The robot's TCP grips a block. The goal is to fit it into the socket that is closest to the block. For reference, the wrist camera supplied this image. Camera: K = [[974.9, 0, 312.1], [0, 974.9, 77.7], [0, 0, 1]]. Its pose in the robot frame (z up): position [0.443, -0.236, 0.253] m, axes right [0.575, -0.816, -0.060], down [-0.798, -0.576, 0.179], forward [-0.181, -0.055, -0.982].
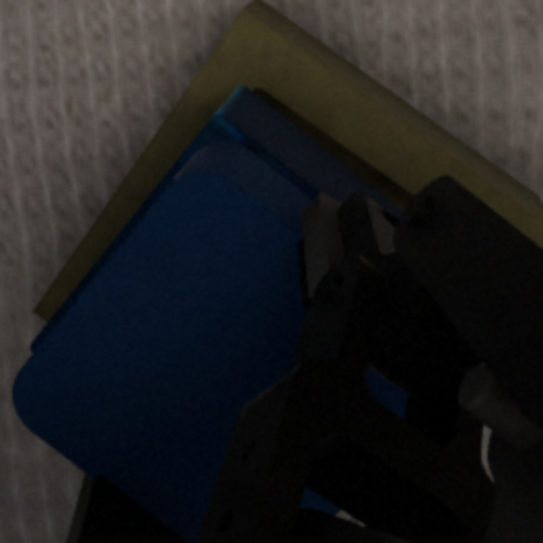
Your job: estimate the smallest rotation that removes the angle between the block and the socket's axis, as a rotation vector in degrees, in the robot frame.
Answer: [1, -1, 0]
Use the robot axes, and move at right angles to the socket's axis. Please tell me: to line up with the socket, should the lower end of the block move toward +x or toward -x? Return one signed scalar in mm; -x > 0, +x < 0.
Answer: -2
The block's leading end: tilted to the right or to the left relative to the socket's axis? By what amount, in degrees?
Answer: 1° right
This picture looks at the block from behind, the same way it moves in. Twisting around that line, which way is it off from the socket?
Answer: Clockwise.
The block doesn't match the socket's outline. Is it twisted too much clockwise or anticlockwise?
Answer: clockwise
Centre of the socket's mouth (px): (290, 270)
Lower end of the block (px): (265, 271)
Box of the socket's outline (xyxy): [105, 84, 482, 445]
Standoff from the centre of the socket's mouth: 4 mm
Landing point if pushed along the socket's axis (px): (266, 265)
